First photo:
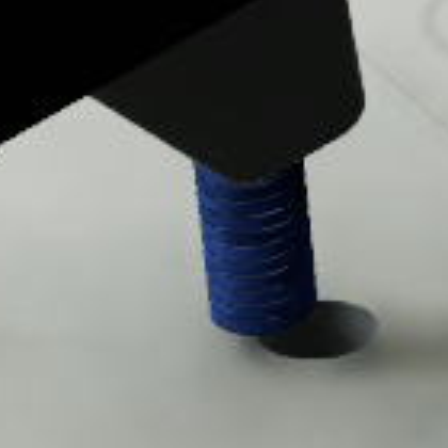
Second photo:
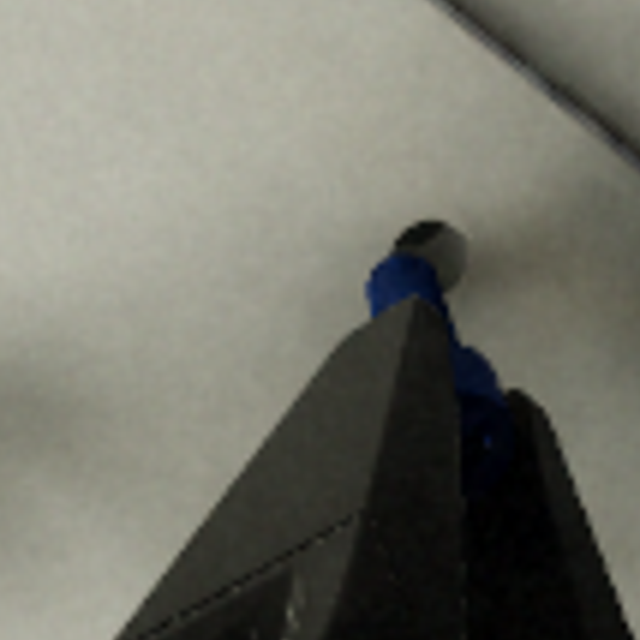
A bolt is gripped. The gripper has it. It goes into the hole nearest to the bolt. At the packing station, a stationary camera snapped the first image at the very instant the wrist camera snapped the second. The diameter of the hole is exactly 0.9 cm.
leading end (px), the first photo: (263, 305)
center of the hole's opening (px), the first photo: (318, 328)
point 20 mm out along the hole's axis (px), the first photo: (301, 84)
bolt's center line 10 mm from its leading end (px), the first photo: (251, 192)
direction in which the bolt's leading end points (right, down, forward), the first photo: [0.08, 0.83, 0.55]
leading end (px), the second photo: (400, 283)
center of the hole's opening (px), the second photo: (429, 259)
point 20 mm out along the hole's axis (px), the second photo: (461, 345)
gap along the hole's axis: 2 mm
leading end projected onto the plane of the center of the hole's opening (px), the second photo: (398, 274)
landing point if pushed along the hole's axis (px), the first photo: (265, 330)

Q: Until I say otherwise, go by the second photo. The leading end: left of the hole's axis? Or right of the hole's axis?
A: left

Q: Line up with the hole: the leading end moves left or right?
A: right

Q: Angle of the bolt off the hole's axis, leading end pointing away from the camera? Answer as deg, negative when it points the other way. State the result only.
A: -6

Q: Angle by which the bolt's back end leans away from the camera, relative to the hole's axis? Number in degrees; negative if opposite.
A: 6

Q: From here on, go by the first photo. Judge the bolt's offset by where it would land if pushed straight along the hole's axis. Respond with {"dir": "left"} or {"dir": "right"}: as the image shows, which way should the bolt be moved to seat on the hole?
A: {"dir": "right"}

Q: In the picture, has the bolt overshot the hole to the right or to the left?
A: It has overshot to the left.
